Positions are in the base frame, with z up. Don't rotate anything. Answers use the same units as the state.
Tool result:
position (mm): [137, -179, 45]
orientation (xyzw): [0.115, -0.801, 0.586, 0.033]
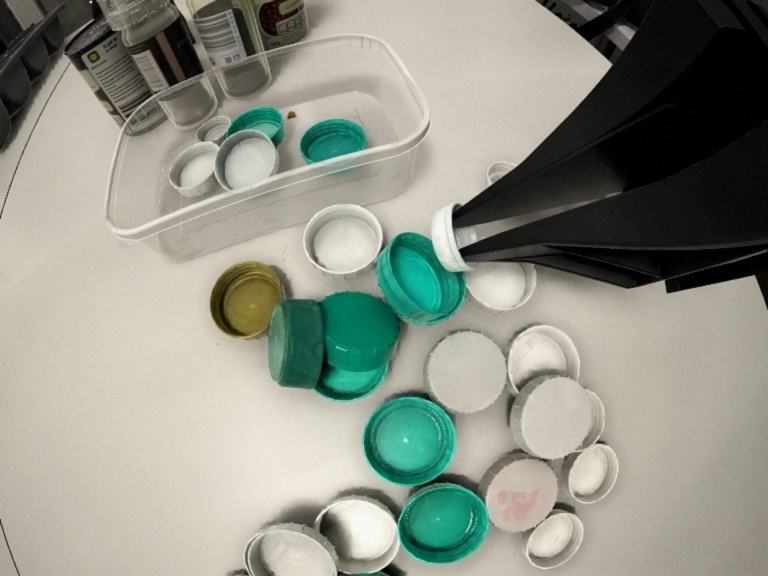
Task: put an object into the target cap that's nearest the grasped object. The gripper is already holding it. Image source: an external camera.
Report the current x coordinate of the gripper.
137
